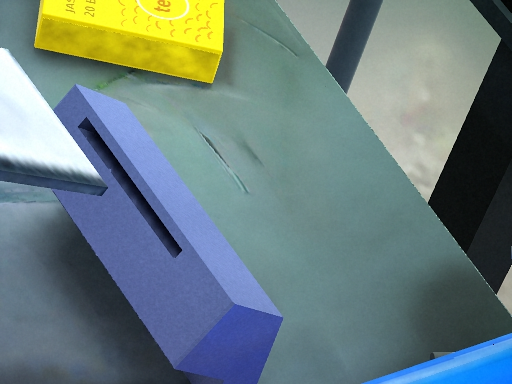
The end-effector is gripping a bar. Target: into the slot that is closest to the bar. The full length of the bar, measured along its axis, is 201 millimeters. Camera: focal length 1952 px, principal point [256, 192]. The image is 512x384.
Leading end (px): [53, 121]
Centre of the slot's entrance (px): [128, 186]
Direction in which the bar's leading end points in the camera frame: [0.61, 0.11, 0.78]
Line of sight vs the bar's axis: 45 degrees
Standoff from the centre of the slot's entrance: 54.5 mm
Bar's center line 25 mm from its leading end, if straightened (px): [9, 105]
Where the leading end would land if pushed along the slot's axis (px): [140, 153]
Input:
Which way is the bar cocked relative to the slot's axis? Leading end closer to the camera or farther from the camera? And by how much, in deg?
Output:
Closer, 2 degrees
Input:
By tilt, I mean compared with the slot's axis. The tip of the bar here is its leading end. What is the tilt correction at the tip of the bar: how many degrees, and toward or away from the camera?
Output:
2° away from the camera
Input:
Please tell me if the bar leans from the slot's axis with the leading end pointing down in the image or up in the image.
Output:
Up
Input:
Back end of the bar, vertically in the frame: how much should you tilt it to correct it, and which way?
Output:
7°, up
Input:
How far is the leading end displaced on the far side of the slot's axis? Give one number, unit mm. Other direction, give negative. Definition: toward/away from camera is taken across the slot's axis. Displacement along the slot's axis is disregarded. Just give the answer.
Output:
-0.1
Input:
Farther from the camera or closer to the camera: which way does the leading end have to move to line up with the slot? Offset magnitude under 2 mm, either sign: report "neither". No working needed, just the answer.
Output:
neither
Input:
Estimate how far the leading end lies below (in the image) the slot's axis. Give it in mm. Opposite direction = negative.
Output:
-14.1
